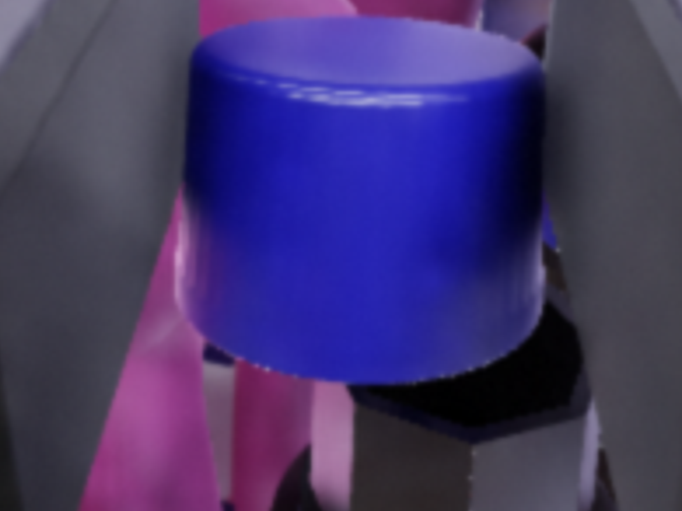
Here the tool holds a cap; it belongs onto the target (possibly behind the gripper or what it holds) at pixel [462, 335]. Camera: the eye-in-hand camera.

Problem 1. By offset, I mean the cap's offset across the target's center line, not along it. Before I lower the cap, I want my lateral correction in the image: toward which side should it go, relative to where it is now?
The right.
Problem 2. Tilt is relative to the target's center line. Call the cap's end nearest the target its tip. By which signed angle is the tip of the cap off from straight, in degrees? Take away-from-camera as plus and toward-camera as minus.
-7°
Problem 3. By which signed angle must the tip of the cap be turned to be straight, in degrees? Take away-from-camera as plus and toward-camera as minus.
+7°
